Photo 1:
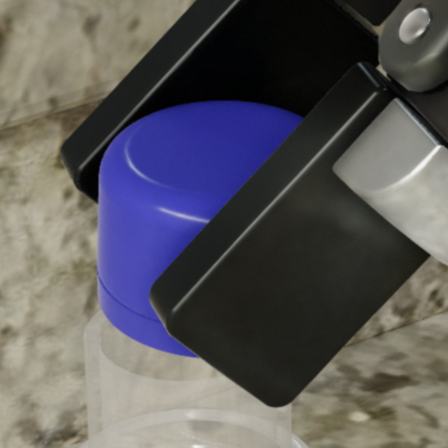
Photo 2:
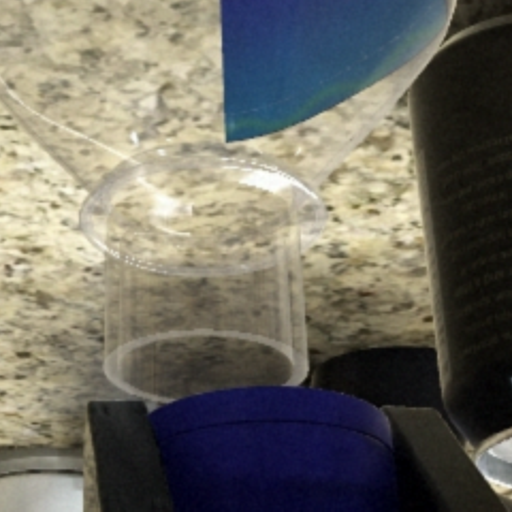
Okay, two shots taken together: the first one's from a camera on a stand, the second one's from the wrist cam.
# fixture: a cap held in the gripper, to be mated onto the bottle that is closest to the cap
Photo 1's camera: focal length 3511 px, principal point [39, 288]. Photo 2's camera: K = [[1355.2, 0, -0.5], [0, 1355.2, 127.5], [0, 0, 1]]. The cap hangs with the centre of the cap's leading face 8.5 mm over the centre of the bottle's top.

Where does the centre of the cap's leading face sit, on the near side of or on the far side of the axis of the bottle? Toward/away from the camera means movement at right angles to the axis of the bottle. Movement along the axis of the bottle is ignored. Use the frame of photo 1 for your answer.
Near side
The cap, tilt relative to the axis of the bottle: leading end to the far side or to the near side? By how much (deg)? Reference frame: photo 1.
Far side, 1.6°
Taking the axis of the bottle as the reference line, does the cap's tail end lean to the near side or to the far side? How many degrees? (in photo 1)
Near side, 1.6°
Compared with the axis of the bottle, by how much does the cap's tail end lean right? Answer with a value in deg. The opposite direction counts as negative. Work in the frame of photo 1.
1.0
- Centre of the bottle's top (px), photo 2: [204, 370]
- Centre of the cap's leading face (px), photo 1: [222, 293]
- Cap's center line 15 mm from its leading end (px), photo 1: [222, 184]
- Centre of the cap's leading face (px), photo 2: [260, 431]
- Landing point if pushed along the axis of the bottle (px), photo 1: [224, 354]
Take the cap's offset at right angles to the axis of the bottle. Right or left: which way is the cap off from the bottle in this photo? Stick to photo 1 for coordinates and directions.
It's off to the right.
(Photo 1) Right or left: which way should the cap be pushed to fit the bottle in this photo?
It should be pushed to the left.
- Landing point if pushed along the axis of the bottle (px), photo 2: [257, 364]
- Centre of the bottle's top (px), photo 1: [186, 334]
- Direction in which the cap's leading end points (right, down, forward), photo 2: [0.03, -0.85, 0.53]
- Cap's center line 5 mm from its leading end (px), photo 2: [263, 472]
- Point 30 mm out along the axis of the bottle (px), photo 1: [179, 115]
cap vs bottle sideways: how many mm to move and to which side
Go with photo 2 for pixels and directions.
6.4 mm, left
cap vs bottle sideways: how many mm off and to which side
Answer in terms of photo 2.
6.4 mm, right
